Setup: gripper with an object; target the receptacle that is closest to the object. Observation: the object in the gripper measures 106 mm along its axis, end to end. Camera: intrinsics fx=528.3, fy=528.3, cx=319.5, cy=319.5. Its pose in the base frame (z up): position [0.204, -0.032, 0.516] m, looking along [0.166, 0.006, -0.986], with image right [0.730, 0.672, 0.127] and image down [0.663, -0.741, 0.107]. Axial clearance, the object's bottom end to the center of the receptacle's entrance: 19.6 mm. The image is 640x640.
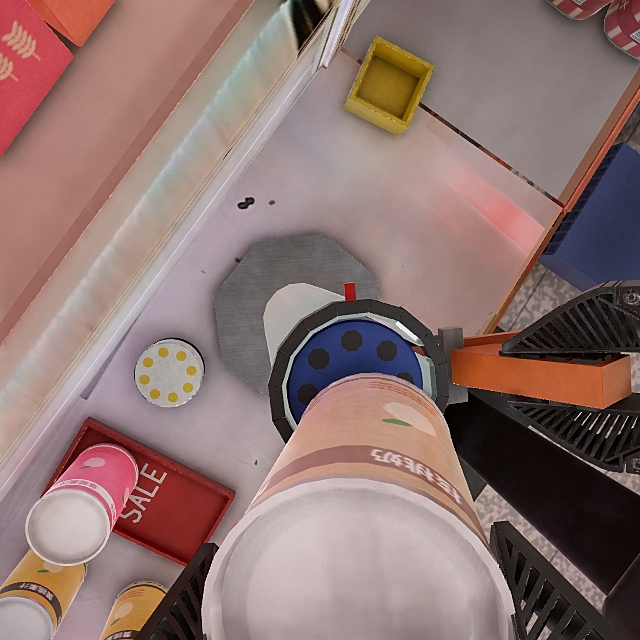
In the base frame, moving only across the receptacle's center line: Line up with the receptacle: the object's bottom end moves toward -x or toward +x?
-x
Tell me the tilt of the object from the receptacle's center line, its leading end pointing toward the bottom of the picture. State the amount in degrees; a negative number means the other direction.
1
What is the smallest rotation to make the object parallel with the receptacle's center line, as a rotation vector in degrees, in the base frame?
[-9, 12, 0]
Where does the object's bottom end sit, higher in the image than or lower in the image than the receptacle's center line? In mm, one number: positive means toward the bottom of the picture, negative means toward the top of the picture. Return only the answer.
18.5
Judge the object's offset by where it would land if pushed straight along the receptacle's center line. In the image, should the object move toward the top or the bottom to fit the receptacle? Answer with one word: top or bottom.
top
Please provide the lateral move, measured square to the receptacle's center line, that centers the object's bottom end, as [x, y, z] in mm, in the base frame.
[-13.1, 13.1, 0.0]
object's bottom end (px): (372, 449)
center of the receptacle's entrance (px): (360, 391)
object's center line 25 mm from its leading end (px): (370, 473)
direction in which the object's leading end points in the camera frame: [0.13, -0.09, 0.99]
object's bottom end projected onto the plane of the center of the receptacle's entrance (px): (362, 433)
